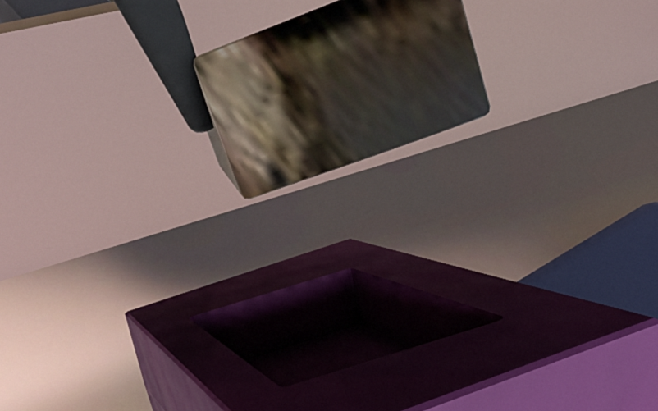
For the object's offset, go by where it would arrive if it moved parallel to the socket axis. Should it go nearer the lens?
No

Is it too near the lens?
Yes

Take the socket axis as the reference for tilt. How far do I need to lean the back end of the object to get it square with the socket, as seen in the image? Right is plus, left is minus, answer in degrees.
6°

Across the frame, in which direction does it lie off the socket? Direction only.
right

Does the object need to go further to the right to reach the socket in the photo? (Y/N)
N

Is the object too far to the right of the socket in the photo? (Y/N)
Y
